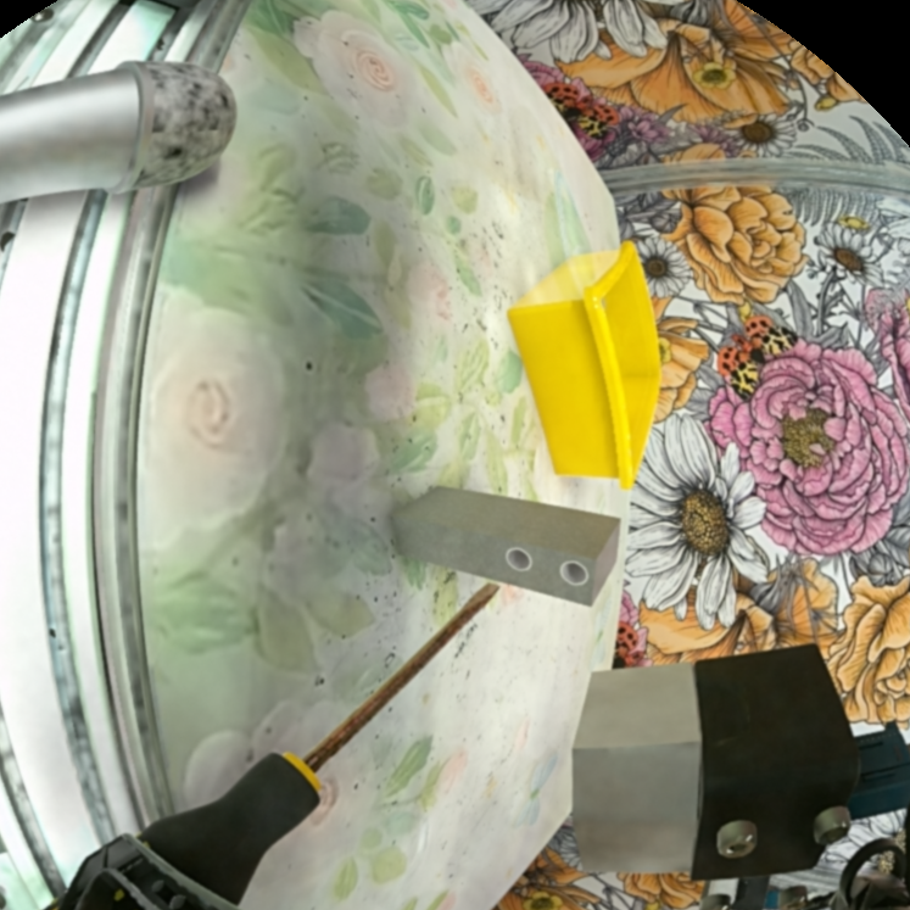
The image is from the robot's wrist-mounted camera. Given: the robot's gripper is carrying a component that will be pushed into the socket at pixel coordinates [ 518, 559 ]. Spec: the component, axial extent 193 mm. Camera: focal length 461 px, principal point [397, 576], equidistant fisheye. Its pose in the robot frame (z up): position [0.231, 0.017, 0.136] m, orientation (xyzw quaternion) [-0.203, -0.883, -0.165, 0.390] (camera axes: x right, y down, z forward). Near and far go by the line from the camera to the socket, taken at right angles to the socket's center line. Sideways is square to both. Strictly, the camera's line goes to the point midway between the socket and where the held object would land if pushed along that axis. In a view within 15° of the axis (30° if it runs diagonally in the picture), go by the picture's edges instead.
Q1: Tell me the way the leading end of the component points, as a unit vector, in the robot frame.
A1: [-1.00, 0.01, 0.01]
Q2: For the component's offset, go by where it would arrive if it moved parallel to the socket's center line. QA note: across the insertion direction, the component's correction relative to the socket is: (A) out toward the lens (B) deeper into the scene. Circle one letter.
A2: B
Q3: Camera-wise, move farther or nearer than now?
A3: Farther
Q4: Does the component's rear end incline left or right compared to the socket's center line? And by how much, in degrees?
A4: Left, 1 degree
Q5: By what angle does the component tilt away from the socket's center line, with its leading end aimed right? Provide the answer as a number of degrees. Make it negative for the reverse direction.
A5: +1
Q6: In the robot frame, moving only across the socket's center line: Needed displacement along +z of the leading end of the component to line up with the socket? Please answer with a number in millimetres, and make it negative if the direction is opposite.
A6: -6
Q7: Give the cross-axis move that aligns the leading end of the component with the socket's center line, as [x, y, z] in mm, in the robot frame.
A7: [0.0, 7.1, -6.2]
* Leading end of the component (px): [494, 585]
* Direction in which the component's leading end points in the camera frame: [0.62, -0.48, 0.62]
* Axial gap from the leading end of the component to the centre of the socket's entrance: 33 mm
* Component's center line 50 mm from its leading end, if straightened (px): [416, 666]
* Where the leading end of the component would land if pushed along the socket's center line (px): [529, 546]
